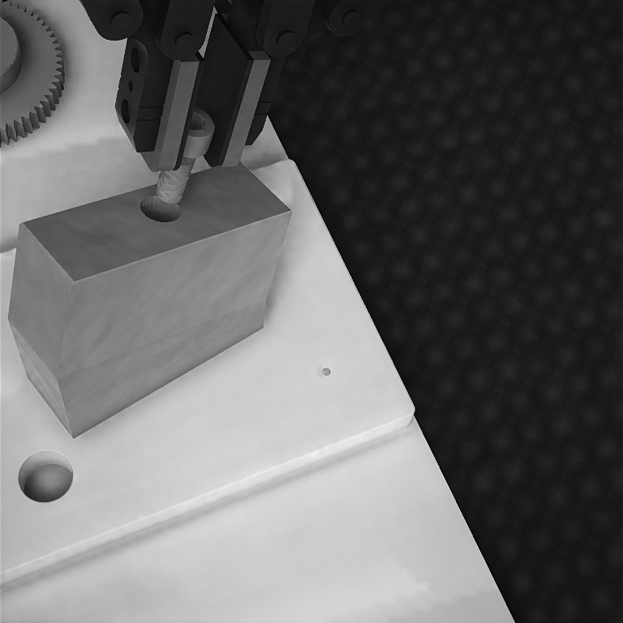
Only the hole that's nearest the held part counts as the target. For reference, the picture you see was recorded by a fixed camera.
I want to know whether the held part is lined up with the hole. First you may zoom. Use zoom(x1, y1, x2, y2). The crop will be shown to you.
zoom(90, 100, 240, 250)
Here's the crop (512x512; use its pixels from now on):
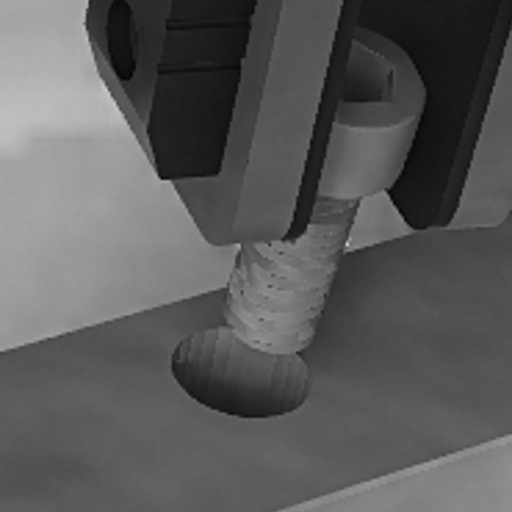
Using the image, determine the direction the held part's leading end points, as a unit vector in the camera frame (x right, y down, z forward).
[-0.31, 0.63, 0.71]
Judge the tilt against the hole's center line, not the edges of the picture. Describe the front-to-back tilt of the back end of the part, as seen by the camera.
Leaning toward the camera
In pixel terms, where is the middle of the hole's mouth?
(241, 372)
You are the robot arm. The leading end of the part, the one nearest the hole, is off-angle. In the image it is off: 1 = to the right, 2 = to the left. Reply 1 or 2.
2
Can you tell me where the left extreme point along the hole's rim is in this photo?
(171, 356)
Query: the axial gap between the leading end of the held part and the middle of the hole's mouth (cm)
0.34
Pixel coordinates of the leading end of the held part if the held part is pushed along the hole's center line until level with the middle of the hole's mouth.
(261, 350)
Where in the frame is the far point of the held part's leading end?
(275, 287)
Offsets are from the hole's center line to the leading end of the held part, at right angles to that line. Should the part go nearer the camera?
Yes
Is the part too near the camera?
No
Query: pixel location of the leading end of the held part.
(267, 319)
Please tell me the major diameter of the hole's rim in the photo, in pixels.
142
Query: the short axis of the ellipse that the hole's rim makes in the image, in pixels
86
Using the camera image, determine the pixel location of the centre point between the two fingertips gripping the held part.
(330, 100)
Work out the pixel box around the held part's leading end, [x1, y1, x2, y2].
[219, 284, 316, 355]
